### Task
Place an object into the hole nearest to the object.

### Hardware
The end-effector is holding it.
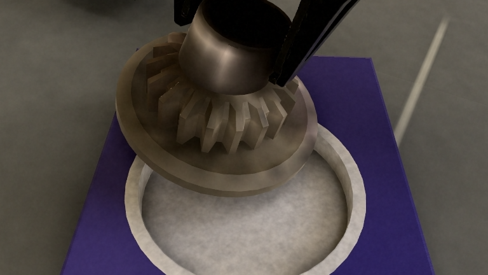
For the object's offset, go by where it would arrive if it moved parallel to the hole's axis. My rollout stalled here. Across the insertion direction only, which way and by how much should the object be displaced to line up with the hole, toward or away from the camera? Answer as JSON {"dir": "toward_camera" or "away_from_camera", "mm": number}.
{"dir": "toward_camera", "mm": 25.2}

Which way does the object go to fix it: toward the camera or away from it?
Toward the camera, 25.2 mm.

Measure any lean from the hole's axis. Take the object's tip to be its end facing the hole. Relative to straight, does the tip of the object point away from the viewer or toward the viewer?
away

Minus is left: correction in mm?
11.0 mm

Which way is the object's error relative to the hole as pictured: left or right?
Left

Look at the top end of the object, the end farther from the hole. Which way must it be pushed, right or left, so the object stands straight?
Left

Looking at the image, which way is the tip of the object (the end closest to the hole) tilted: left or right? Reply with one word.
left

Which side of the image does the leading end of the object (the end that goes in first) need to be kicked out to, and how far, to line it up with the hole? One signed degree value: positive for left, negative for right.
-13°
